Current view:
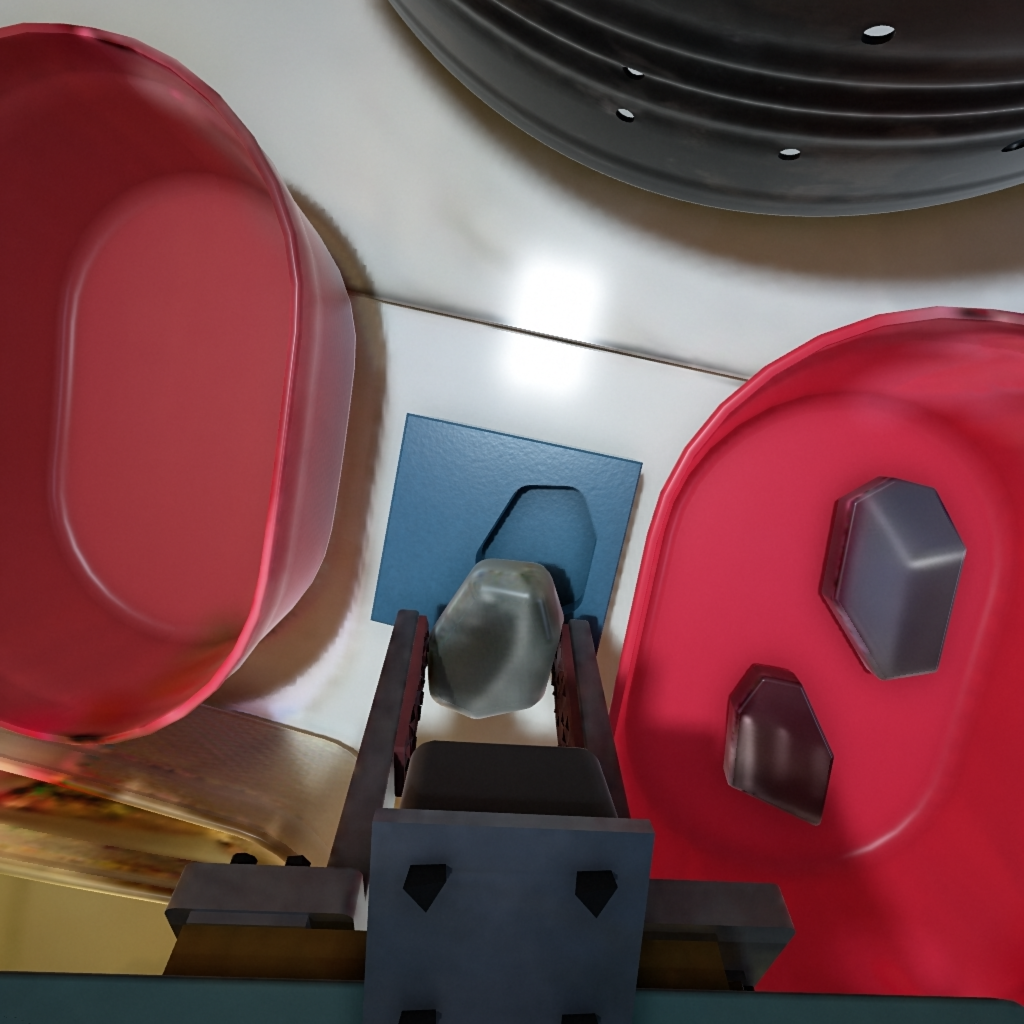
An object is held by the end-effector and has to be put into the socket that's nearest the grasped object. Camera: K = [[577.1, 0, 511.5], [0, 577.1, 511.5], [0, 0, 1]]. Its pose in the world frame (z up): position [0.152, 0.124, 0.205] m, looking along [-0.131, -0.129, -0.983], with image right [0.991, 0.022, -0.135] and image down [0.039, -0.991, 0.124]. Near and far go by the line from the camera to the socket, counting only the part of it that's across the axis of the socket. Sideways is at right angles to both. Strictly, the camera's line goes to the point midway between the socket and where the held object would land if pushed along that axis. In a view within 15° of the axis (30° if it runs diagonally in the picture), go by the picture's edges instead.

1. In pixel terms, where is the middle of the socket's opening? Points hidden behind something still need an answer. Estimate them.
[533, 556]

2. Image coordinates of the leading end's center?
[500, 621]

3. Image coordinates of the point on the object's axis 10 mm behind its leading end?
[491, 640]

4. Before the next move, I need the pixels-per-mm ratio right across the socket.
3.3

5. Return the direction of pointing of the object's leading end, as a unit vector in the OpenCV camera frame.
[0.20, -0.33, 0.92]

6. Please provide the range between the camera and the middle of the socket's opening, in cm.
17.5 cm

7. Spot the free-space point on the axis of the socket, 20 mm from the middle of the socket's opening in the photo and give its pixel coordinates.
[526, 571]

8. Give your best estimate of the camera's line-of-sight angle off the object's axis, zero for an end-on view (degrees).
32.6

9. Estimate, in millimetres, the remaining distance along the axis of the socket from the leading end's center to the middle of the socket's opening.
Unclear when looking along the axis: probably 0 to 19 mm. A look from the side would help.

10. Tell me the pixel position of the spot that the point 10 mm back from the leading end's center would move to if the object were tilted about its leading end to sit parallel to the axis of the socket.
[494, 633]

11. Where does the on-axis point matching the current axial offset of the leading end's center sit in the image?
[527, 568]

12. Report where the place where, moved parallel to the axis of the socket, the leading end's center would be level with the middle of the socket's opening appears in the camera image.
[508, 605]

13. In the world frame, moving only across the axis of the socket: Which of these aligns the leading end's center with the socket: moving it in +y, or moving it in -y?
+y

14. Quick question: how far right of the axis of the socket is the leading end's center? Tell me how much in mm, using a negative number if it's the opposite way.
-0.3

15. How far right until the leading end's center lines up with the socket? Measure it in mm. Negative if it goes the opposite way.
0.3

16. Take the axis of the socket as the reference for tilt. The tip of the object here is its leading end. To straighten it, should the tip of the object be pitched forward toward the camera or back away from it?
The tip should be pitched back away from the camera.

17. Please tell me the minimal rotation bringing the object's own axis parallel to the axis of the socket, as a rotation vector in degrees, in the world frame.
[-12, 4, 0]

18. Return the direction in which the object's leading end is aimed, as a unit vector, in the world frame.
[0.06, 0.21, -0.98]

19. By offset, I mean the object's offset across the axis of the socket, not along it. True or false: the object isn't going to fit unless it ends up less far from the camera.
True

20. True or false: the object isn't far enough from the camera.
False
